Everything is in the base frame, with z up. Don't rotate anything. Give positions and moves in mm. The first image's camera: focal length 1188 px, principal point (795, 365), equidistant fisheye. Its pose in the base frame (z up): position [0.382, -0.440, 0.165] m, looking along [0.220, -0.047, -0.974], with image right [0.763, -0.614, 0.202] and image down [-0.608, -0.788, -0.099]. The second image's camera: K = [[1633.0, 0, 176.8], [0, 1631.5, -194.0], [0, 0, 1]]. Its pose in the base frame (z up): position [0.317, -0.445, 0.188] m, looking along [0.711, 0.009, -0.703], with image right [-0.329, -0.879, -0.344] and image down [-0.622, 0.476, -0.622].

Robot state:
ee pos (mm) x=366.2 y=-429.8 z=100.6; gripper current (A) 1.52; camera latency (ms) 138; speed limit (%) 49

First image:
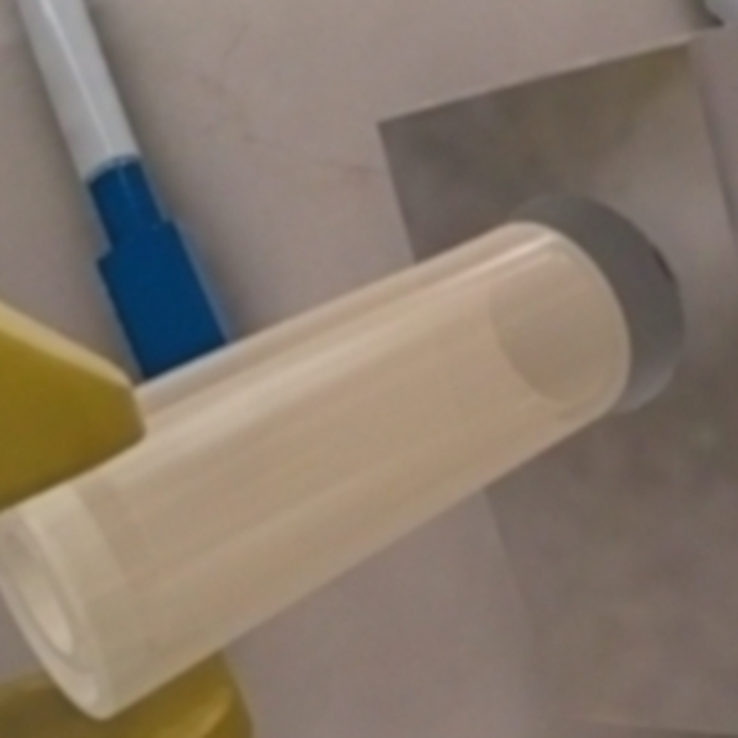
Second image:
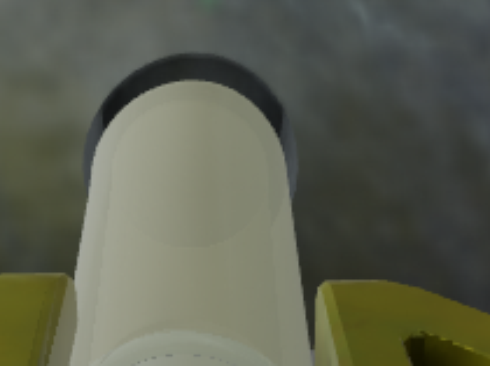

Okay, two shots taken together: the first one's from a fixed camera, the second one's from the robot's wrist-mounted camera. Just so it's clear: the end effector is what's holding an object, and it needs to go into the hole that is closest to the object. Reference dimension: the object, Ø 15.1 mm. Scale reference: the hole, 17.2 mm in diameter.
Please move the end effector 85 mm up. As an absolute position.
x=366.2 y=-429.8 z=185.6
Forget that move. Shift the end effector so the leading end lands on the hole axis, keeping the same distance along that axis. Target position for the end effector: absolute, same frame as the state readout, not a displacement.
x=366.3 y=-429.9 z=100.7
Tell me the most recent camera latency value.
138 ms
